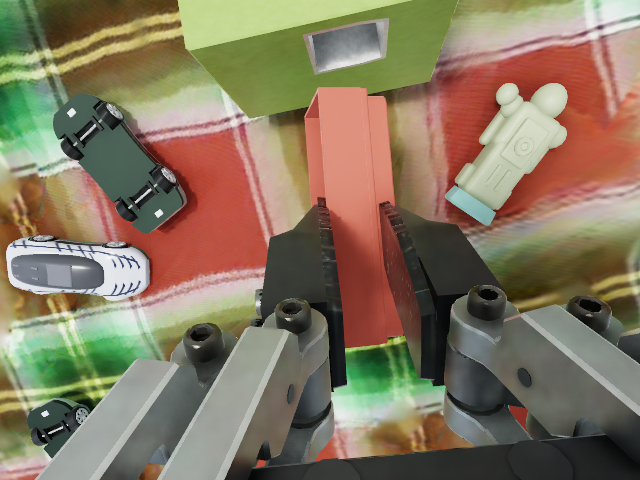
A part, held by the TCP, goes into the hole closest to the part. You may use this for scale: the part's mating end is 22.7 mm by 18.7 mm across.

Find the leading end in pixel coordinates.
(342,102)

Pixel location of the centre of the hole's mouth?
(348,48)

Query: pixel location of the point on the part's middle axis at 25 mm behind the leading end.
(349,189)

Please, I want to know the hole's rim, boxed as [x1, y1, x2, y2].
[308, 19, 384, 72]

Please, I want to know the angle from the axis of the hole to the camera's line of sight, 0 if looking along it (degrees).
66

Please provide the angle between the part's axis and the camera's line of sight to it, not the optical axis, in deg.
70

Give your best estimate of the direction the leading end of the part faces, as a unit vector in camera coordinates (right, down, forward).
[-0.07, -1.00, 0.06]

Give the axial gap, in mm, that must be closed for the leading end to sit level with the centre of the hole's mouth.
15.3 mm

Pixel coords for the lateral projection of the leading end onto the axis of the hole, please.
(357,100)

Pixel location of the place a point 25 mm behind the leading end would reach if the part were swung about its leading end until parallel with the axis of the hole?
(358,188)

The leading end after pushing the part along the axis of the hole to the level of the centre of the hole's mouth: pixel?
(333,50)

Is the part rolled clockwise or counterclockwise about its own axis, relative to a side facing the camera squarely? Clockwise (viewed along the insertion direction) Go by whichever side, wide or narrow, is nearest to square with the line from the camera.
Clockwise

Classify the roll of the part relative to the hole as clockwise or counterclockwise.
Clockwise

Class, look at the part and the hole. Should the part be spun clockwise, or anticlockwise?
anticlockwise

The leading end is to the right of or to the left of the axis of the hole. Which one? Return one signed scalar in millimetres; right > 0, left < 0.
-4.2

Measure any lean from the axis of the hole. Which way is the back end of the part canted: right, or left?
It's canted left.

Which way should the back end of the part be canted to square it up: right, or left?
It should be canted right.

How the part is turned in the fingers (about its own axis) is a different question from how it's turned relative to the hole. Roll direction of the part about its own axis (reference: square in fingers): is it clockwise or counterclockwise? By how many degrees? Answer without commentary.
11° clockwise

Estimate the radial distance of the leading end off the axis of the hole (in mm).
4.2
